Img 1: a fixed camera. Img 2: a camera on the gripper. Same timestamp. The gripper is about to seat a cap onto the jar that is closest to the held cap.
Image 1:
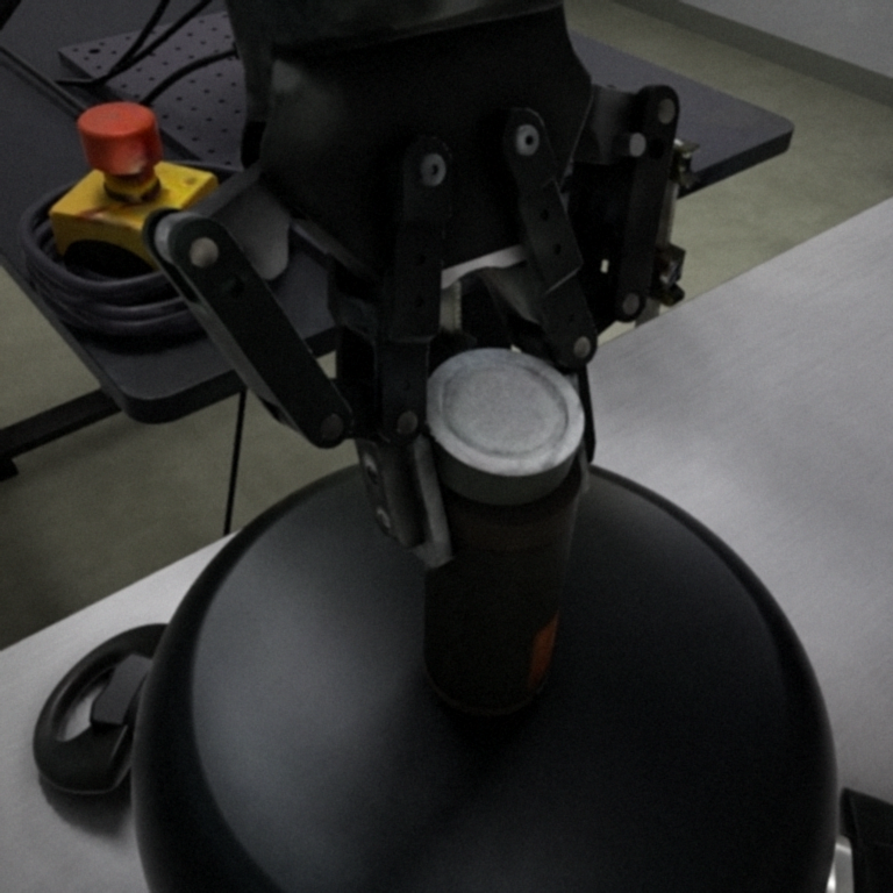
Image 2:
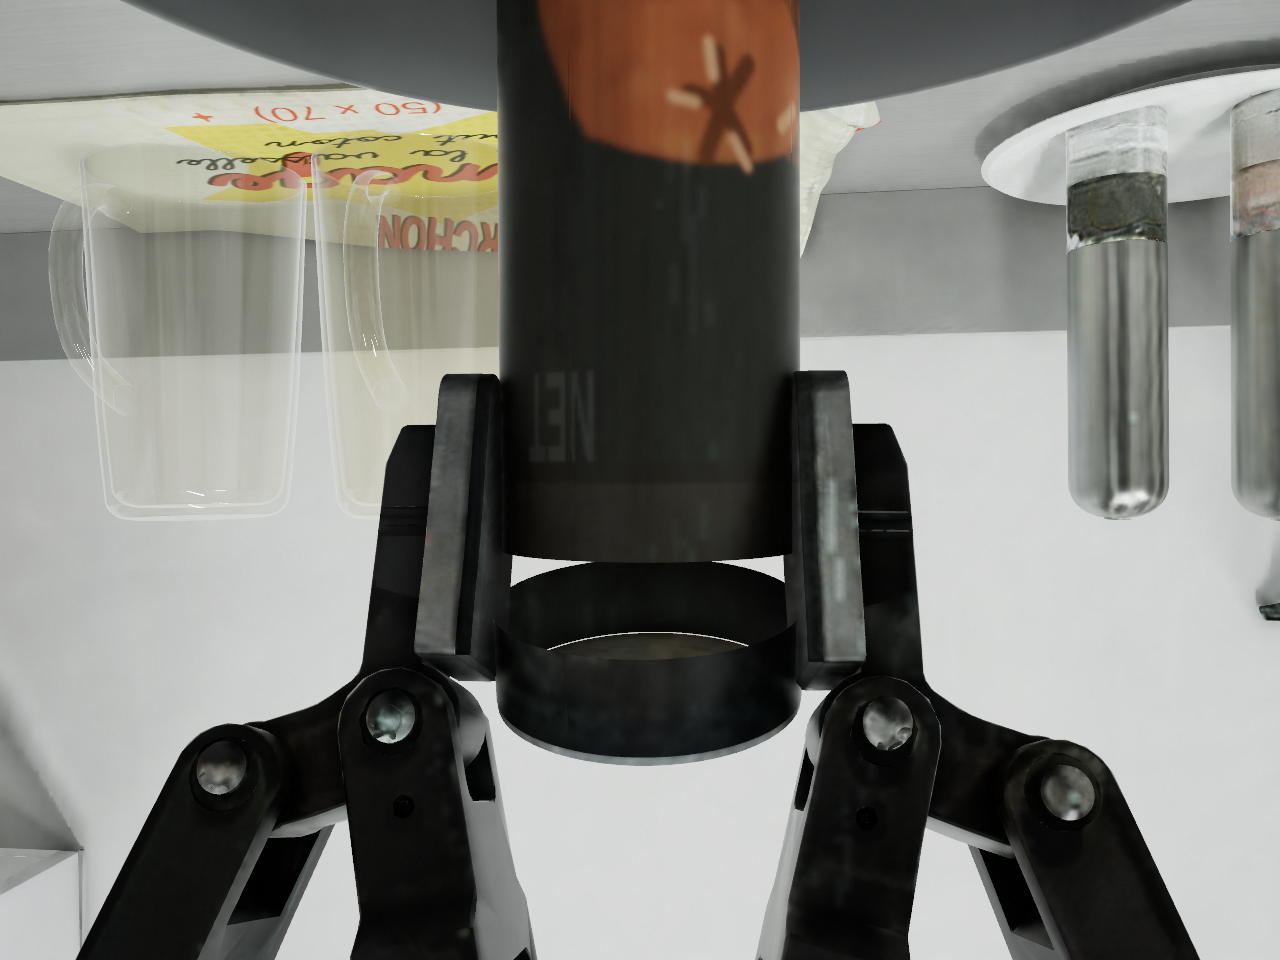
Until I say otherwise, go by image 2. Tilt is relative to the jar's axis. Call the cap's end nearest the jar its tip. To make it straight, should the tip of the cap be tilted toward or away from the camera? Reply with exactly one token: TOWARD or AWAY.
AWAY
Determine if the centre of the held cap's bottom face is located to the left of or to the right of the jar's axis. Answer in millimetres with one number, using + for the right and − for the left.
-0.5
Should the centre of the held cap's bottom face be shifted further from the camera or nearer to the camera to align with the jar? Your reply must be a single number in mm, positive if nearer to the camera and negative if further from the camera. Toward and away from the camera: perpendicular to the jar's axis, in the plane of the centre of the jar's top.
-4.1
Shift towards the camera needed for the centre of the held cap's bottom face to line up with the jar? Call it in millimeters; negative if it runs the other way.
-4.1
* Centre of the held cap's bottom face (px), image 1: (495, 440)
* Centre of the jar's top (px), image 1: (504, 467)
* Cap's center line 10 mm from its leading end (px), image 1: (502, 415)
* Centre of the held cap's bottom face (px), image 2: (646, 601)
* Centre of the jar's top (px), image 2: (650, 549)
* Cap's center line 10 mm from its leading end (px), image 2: (648, 672)
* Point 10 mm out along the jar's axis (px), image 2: (651, 622)
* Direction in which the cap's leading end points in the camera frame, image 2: [-0.02, -0.98, -0.20]
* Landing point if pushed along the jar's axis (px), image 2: (646, 551)
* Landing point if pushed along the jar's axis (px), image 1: (493, 458)
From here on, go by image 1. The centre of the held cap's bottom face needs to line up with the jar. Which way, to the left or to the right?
Right
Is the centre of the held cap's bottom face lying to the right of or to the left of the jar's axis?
Left
